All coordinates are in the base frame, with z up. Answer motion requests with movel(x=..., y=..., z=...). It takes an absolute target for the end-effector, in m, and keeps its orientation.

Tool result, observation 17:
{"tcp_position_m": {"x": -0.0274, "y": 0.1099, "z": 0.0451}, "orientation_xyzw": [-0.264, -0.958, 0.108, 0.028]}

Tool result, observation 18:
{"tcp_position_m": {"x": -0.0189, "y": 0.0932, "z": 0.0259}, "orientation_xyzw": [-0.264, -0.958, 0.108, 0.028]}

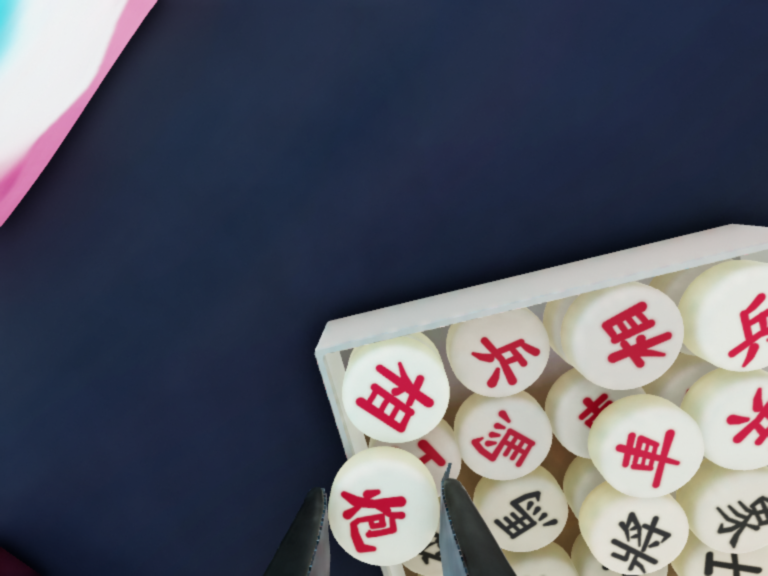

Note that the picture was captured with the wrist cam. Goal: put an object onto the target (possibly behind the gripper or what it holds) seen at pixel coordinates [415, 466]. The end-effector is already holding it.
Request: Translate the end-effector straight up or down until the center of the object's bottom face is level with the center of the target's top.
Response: movel(x=-0.0189, y=0.0932, z=0.0156)
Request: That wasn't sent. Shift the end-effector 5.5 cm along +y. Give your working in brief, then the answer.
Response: Now at {"x": -0.0189, "y": 0.0932, "z": 0.0259}
Move by {"x": 0.0000, "y": 0.0550, "z": 0.0000}
x: -0.0189 + 0.0000 = -0.0189
y: 0.0932 + 0.0550 = 0.1482
z: 0.0259 + 0.0000 = 0.0259
=> movel(x=-0.0189, y=0.1482, z=0.0259)
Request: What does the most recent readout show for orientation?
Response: [-0.264, -0.958, 0.108, 0.028]
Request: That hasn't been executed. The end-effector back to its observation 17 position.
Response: movel(x=-0.0274, y=0.1099, z=0.0451)
